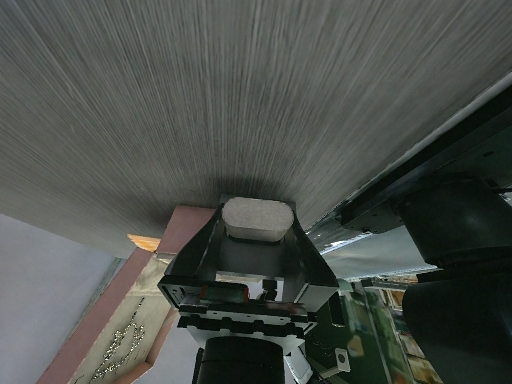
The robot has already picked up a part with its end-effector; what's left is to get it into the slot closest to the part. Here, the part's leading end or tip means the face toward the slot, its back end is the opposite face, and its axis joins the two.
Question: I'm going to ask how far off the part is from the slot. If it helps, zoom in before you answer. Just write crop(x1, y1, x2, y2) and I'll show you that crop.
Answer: crop(190, 180, 310, 300)
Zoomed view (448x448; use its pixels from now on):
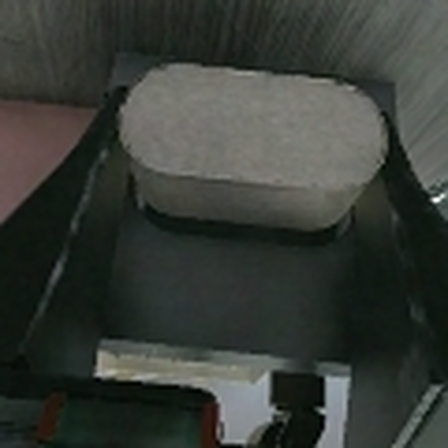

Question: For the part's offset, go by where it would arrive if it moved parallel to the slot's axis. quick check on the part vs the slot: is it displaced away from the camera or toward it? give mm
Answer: away from the camera, 2.0 mm

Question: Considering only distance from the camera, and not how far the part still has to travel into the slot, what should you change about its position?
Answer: Move it closer to the camera

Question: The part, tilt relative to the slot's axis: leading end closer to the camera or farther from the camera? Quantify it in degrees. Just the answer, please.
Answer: 4 degrees farther

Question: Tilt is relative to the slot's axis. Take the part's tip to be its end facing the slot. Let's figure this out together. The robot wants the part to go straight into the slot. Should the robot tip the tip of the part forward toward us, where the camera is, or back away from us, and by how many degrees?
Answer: Forward toward us, 4 degrees.

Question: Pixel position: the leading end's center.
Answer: (244, 175)

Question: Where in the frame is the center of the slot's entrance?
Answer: (245, 190)

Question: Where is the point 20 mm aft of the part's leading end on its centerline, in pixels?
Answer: (248, 153)

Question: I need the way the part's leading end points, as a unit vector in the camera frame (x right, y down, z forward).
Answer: [-0.05, 0.53, 0.85]

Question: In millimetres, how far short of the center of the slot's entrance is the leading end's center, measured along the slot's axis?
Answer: Can't tell exactly from this far: probably 0 to 16 mm. A closer look would settle it.

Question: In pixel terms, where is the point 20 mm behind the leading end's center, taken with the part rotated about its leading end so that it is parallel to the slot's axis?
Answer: (249, 148)

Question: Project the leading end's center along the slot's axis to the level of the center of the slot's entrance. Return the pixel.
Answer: (243, 184)

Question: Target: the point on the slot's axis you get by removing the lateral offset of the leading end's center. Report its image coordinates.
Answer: (246, 181)
